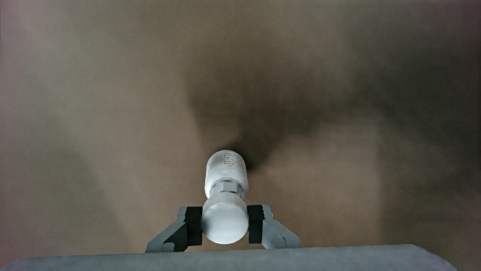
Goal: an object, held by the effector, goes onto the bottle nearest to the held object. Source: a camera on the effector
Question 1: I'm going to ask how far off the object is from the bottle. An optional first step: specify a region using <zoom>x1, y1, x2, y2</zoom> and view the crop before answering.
<zoom>180, 160, 280, 260</zoom>
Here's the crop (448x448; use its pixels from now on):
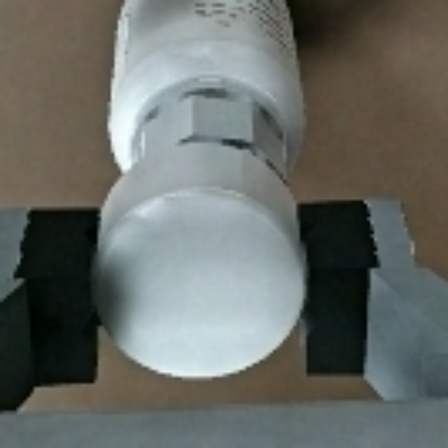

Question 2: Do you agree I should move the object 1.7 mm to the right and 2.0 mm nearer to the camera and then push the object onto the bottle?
Not yet. That move goes the wrong way. Swing the object's tail end 7° further from the camera, pivoting on its leading end. Move the object 1.7 mm to the right and 2.0 mm further from the camera. Then slide it straight on.
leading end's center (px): x=199, y=232
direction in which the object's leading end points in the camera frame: [-0.05, -0.29, 0.96]
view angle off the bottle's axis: 38°
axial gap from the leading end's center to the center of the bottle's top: 10.3 mm
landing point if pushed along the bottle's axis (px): x=199, y=188
